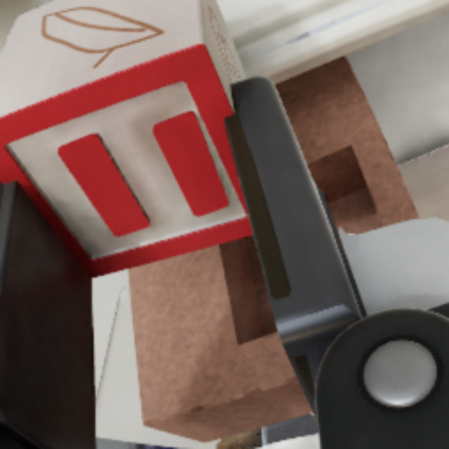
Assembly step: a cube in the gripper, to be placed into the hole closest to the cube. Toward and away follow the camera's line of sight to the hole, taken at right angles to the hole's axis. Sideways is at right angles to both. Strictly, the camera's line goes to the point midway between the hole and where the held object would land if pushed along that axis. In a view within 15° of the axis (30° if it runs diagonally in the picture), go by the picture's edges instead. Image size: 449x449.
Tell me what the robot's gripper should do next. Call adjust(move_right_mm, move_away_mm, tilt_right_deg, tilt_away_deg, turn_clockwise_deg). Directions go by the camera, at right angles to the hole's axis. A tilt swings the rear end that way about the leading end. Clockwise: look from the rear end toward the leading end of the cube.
adjust(9.0, 0.8, -13, -5, -1)
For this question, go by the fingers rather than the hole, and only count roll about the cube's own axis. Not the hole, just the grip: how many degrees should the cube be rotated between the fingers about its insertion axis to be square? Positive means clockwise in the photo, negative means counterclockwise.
-5°
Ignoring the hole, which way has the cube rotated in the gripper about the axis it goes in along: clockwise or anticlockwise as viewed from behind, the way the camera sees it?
clockwise
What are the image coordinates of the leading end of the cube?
(174, 183)
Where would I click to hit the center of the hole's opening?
(298, 241)
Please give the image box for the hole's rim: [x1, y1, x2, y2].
[211, 144, 403, 345]
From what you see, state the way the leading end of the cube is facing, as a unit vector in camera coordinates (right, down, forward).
[0.33, 0.67, 0.67]
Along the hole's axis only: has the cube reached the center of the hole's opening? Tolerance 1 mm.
no
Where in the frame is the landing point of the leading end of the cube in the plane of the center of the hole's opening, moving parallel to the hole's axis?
(268, 273)
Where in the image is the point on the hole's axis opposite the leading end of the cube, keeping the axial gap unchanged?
(214, 141)
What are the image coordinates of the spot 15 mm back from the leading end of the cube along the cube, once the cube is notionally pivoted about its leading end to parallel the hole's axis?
(119, 129)
